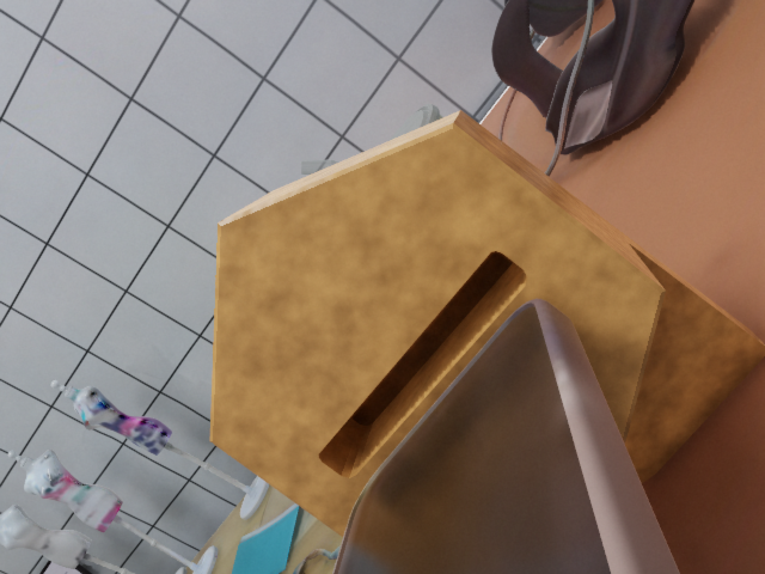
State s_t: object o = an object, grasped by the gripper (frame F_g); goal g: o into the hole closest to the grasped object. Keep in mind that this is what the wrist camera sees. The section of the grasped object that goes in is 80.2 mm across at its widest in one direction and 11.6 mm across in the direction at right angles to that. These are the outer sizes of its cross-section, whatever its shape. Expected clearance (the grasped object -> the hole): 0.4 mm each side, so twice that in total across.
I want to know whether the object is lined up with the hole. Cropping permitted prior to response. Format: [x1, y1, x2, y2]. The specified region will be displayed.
[270, 114, 730, 574]
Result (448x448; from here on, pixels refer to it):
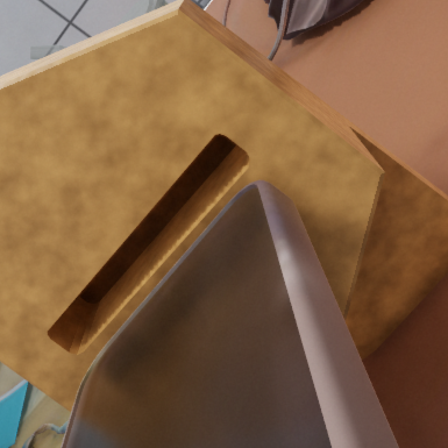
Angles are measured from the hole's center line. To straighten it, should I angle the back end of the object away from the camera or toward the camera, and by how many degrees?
Away from the camera, 2 degrees
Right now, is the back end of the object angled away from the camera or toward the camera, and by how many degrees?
Toward the camera, 2 degrees
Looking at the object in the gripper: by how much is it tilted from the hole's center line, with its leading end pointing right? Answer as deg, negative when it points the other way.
-1
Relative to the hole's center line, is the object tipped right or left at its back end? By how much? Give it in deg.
1° right
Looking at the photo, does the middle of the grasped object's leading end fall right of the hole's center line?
Yes
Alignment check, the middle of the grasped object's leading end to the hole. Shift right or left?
Left
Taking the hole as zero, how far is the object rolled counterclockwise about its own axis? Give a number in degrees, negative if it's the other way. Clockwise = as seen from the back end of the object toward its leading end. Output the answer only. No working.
1
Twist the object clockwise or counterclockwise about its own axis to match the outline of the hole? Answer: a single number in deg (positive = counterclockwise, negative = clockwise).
-1
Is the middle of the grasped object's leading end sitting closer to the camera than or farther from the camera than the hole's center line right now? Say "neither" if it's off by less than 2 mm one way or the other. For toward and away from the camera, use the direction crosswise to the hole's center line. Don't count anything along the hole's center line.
Farther
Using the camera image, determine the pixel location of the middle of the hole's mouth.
(142, 253)
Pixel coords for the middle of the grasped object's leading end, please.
(180, 285)
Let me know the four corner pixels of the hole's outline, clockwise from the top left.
(218, 130), (255, 159), (77, 358), (44, 334)
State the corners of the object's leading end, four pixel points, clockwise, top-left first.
(241, 185), (274, 210), (126, 375), (96, 353)
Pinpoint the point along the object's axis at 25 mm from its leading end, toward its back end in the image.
(177, 331)
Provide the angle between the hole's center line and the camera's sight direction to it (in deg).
26
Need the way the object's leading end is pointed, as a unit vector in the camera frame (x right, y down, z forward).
[0.13, -0.27, 0.95]
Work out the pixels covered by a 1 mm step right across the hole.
3.6
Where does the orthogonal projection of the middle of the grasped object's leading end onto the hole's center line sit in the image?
(141, 258)
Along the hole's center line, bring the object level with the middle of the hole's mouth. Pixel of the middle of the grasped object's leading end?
(181, 280)
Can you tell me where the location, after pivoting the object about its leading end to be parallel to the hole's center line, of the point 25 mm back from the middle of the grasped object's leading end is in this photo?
(176, 334)
